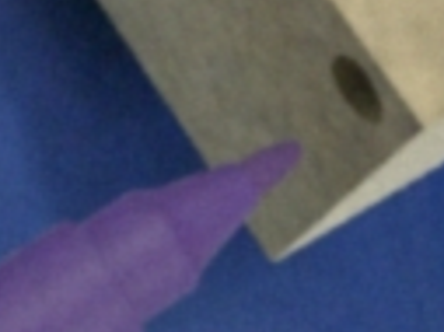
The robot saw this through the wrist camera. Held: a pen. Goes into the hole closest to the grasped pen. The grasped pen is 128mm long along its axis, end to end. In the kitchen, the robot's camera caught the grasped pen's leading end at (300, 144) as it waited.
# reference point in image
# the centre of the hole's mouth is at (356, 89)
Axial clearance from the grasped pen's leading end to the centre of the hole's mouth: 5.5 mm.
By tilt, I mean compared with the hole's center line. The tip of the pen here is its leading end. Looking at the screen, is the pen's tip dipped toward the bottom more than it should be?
No

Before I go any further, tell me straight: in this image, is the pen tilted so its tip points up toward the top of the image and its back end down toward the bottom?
Yes

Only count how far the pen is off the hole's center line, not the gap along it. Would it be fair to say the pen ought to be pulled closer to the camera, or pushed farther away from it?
pulled

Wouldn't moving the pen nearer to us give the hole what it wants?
Yes

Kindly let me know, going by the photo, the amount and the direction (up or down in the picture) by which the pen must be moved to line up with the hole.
Up, 2 mm
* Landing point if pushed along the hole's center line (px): (340, 121)
